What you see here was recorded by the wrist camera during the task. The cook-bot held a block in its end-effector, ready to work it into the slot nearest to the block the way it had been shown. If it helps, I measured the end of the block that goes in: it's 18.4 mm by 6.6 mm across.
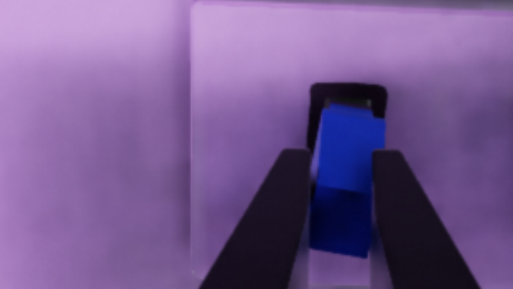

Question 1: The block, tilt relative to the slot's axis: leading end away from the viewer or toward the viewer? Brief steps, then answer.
Leading end at (340,156)
20 mm back along its center line: (341,205)
If it were straight, that would be at (341,213)
The difference has a component of 8.1 px toward the viewer
At about 6.24 px/mm, that's 8.1 / 6.24 = 1.3 mm
Its rear end leans asin(1.3 / 20) = 4° that way, so its leading end points away from the viewer
Answer: away

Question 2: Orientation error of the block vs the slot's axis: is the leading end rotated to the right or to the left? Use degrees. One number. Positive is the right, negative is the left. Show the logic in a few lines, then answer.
Leading end at (340,156)
20 mm back along its center line: (341,205)
If it were straight, that would be at (341,213)
The difference has a component of 0.4 px to the right
At about 6.98 px/mm, that's 0.4 / 6.98 = 0.1 mm
Its rear end leans asin(0.1 / 20) = 0° that way
Answer: 0

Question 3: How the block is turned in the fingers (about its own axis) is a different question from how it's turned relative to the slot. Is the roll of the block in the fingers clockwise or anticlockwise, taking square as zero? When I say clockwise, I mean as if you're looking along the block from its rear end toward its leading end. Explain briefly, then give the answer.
Across its leading end, its midline runs from (319,152) to (360,159)
Square in the fingers, that would run from (319,156) to (360,156)
So it's rolled about 10° clockwise
Answer: clockwise

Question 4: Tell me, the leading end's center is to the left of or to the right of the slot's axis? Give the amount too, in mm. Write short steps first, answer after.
Leading end at (340,156), slot at (344,154)
Gap along the axis ≈ 1.7 mm
Pushed straight in, it lands at (339,152)
Its miss has a component of 5.0 px to the left
Scale that way ≈ 6.19 px/mm
Offset = 5.0 / 6.19 = 0.8 mm
Answer: 0.8 mm left

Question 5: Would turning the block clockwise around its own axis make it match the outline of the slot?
no

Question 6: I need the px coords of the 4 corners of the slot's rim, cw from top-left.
(324,97), (371,99), (364,208), (319,206)

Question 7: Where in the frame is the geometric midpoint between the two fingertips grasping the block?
(333,172)

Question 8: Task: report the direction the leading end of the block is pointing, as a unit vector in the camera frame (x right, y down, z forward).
[0.03, -0.33, 0.94]
